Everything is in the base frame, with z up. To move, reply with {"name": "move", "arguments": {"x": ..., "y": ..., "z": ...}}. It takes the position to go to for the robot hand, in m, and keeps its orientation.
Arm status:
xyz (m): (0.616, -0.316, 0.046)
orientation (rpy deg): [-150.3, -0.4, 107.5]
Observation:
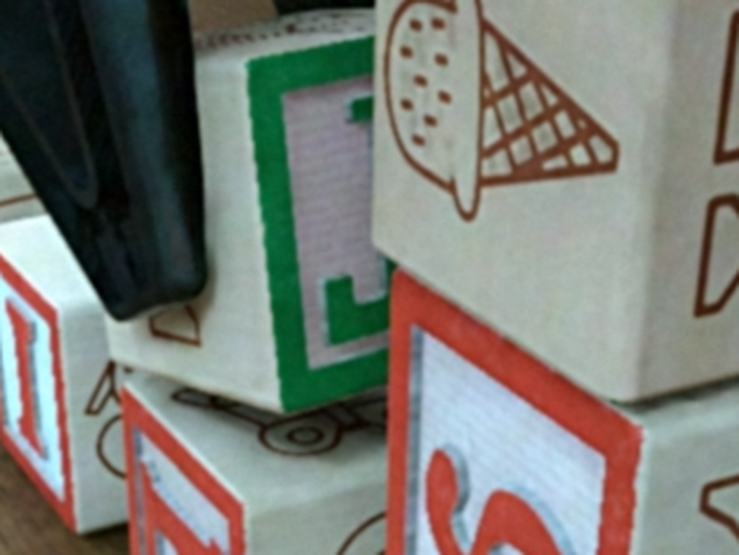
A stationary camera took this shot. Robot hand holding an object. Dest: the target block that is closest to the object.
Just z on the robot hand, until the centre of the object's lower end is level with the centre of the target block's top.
{"name": "move", "arguments": {"x": 0.616, "y": -0.316, "z": 0.041}}

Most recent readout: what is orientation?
[-150.3, -0.4, 107.5]
